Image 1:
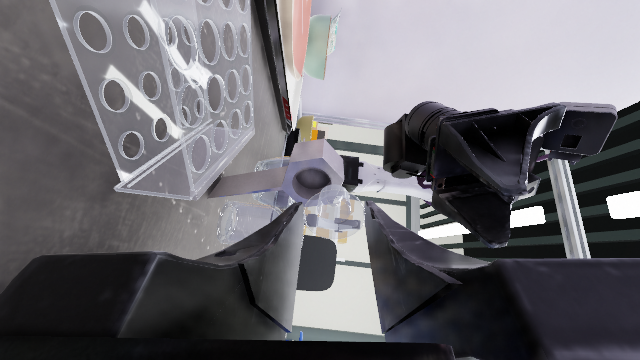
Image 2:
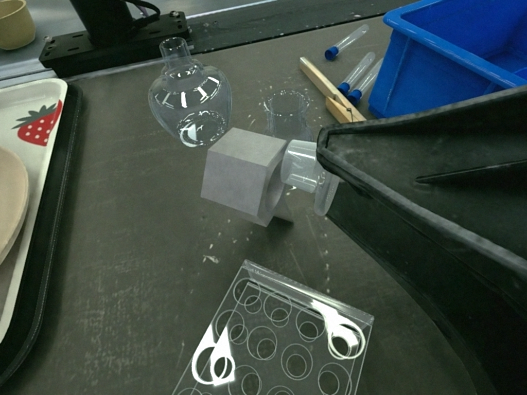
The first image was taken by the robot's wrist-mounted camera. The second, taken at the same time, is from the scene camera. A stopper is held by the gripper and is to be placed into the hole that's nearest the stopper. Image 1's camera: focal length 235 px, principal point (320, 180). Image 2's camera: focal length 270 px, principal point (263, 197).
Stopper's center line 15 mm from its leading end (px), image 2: (320, 169)

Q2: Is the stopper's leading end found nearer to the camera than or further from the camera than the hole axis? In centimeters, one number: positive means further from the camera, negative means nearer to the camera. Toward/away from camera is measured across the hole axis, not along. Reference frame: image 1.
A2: 0.49
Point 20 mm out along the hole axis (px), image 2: (314, 197)
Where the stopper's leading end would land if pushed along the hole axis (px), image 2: (278, 158)
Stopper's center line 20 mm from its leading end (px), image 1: (334, 215)
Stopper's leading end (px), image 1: (333, 196)

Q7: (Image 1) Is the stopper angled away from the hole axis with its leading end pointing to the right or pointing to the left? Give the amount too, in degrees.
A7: Left, 0.6 degrees
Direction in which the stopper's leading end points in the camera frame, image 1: [0.04, -0.55, 0.83]
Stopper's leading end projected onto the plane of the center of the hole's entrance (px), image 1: (333, 191)
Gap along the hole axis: 0.53 cm
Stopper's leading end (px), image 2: (288, 161)
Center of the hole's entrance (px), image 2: (276, 185)
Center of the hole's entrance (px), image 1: (311, 184)

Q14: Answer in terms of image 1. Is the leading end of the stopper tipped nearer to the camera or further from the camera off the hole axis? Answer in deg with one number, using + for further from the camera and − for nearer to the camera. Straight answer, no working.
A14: -0.5

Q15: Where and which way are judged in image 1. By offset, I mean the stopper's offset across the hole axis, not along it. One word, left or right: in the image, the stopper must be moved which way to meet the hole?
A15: left

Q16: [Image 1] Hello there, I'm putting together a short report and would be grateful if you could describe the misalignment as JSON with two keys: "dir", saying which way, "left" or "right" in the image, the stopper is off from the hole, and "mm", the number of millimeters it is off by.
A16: {"dir": "right", "mm": 16.0}
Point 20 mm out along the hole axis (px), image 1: (309, 202)
